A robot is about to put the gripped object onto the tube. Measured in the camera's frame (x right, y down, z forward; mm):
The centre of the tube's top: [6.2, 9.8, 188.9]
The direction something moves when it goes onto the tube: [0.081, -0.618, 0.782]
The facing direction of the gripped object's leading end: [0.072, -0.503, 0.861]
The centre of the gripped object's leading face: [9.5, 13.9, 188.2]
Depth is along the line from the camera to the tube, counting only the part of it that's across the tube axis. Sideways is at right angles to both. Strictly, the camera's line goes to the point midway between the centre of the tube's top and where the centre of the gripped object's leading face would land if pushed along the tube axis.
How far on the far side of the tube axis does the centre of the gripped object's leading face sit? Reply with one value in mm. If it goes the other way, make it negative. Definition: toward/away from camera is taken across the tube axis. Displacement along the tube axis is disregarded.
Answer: +2.7
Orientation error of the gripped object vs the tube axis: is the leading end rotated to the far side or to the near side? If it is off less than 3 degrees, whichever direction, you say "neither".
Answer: Far side
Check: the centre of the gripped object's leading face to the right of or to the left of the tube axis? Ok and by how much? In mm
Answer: Right, 3.6 mm
